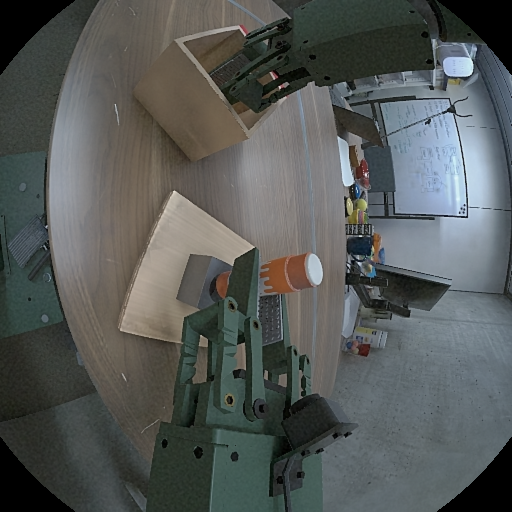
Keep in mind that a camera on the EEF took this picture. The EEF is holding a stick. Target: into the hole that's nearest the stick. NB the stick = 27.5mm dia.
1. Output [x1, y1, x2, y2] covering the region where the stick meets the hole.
[190, 230, 320, 360]
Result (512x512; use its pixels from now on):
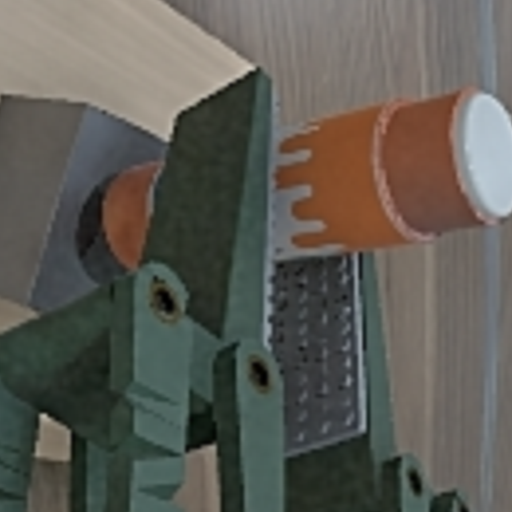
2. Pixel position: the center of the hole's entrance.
(124, 231)
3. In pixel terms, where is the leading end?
(146, 220)
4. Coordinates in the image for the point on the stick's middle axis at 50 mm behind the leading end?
(303, 192)
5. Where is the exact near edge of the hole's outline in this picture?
(78, 220)
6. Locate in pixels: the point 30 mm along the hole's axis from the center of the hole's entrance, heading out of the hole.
(211, 252)
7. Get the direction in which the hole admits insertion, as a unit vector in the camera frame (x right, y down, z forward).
[-0.77, -0.06, 0.64]
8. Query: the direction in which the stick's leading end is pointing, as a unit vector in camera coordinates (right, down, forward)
[-0.74, 0.21, 0.64]
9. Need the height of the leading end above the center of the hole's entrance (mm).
6 mm
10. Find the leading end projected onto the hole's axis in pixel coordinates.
(139, 234)
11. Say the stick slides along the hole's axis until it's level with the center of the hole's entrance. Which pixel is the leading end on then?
(131, 217)
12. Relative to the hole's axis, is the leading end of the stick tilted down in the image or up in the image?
Down
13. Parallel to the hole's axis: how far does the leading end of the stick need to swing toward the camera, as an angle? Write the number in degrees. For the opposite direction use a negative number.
5
